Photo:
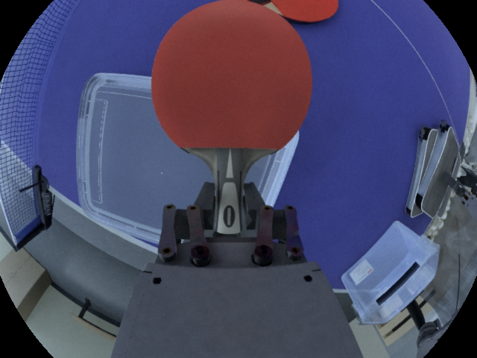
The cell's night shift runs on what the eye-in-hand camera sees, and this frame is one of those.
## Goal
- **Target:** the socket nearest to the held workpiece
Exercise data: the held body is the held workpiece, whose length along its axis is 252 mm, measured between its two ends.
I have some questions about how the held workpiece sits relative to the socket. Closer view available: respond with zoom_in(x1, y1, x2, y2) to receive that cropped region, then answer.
zoom_in(150, 120, 290, 260)
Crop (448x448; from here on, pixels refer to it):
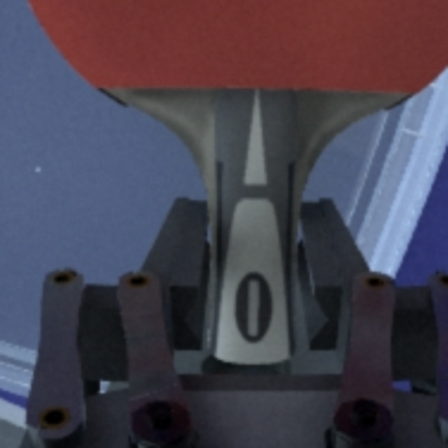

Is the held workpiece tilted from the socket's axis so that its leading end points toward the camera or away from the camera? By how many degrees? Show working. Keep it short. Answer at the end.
If it were straight, the held workpiece would be seen about 54° from end-on
It's seen about 51° from end-on
Its tail end leans 54 - 51 = 3° toward the camera, so its leading end points away from the camera
Answer: away, 3°

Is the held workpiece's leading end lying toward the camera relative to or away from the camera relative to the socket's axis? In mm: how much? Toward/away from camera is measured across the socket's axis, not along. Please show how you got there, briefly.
Leading end at [252, 345], socket at [246, 366]
Gap along the axis ≈ 11.9 mm
Pushed straight in, it lands at [252, 369]
Its miss has a component of 2.4 px toward the camera
Scale that way ≈ 1.54 px/mm
Offset = 2.4 / 1.54 = 1.6 mm
Answer: toward, 1.6 mm

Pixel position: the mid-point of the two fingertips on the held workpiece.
[253, 229]

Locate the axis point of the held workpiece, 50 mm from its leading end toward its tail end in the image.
[254, 230]

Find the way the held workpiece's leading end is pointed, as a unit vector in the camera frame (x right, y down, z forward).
[-0.04, 0.92, 0.40]

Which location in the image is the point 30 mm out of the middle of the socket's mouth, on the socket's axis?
[245, 303]

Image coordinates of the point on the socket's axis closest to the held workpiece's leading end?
[246, 342]
